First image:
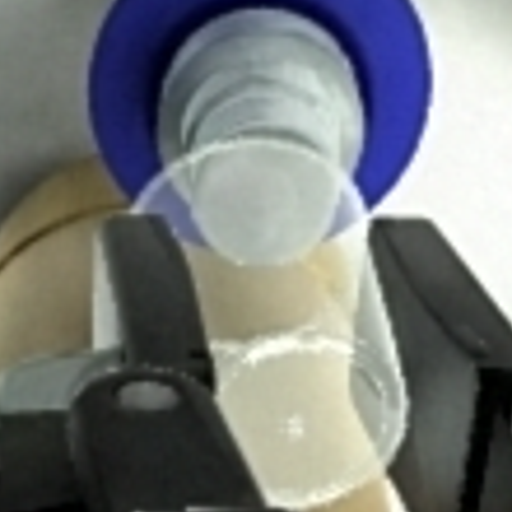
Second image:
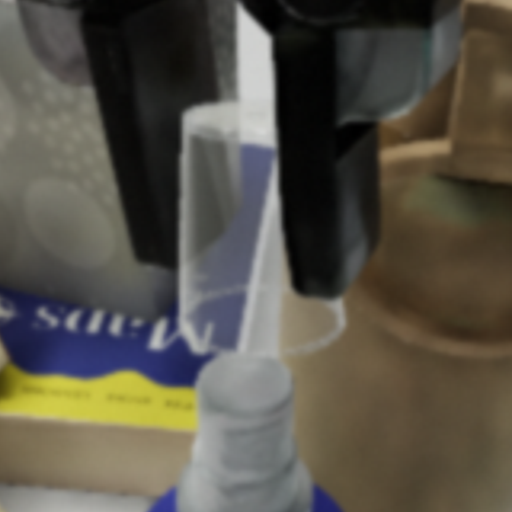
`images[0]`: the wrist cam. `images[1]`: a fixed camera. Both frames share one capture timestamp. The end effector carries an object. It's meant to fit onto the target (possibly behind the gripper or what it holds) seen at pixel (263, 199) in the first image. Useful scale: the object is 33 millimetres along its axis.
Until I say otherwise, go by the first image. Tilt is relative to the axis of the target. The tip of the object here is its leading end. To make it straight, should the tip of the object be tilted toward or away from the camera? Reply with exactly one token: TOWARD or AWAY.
AWAY
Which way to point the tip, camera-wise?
Away from the camera.
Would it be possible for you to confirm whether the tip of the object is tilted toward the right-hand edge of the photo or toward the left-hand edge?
It is tilted toward the left-hand edge.
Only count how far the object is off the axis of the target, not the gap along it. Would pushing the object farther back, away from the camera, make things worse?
Yes
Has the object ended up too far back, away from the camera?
Yes
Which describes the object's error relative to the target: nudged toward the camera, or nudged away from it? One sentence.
It's nudged away from the camera.
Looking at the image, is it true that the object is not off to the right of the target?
Yes
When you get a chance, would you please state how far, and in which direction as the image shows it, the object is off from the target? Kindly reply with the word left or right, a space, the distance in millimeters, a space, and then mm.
left 3 mm
